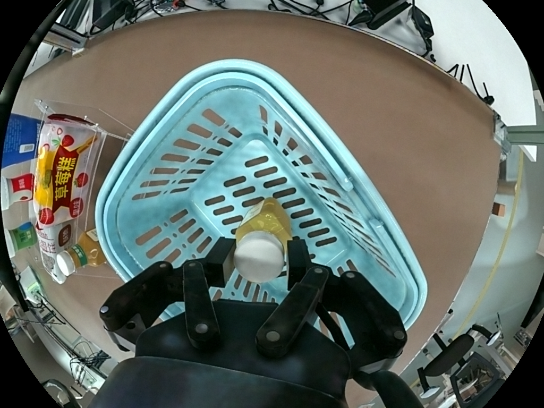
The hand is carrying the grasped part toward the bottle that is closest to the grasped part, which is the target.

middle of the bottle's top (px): (256, 268)
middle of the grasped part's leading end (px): (260, 252)
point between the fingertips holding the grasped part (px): (261, 247)
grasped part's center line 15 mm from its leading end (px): (258, 261)
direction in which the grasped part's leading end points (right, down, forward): [0.04, -0.21, 0.98]
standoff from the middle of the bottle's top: 5.0 mm
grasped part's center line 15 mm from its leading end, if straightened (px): (258, 261)
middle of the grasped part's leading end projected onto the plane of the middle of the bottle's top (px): (261, 250)
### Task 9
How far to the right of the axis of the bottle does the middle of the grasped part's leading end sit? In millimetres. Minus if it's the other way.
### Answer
+0.1
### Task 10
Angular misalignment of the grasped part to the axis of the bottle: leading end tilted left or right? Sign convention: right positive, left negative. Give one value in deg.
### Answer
0
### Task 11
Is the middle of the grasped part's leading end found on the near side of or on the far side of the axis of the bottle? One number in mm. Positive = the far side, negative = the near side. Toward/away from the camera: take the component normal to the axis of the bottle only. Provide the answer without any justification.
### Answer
-18.3
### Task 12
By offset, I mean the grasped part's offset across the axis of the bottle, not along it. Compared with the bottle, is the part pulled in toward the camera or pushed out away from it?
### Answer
Pulled in
